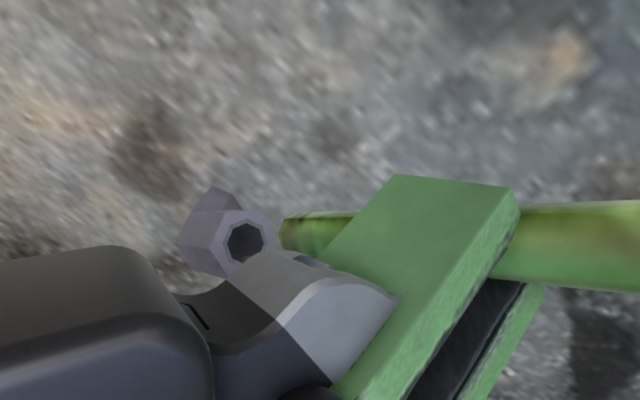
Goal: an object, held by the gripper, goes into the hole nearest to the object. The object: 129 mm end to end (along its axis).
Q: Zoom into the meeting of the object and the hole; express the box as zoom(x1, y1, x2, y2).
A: zoom(180, 140, 360, 320)
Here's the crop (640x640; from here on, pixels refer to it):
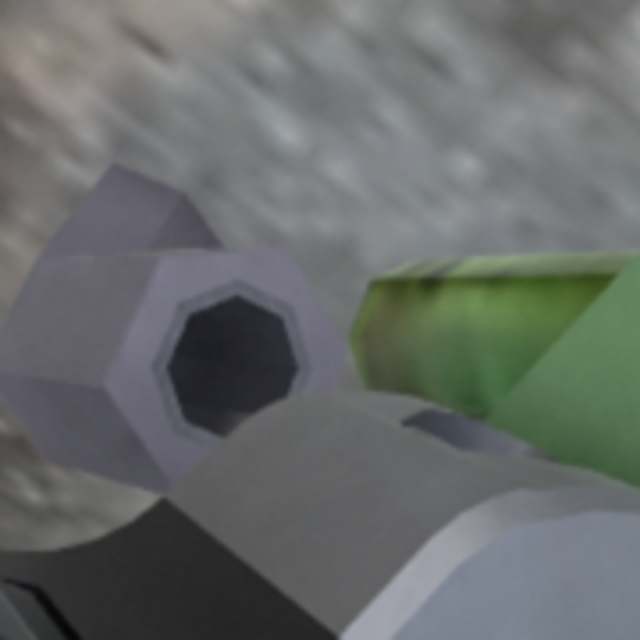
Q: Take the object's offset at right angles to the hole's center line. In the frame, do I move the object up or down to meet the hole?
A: down
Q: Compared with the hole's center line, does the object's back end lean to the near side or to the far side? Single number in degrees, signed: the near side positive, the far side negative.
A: -4
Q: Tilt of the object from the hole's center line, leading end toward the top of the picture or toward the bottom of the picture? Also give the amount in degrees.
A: down, 1 deg
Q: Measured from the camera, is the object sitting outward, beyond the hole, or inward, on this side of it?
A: Inward
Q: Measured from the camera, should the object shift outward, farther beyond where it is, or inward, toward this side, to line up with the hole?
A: Outward
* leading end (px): [401, 338]
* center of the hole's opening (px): [234, 367]
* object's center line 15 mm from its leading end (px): [533, 343]
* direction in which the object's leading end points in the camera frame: [-0.69, 0.05, 0.72]
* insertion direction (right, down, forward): [-0.64, 0.05, 0.77]
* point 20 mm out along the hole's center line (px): [338, 378]
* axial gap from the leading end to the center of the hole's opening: 35.0 mm
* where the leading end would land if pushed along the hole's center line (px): [204, 328]
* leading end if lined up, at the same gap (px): [436, 388]
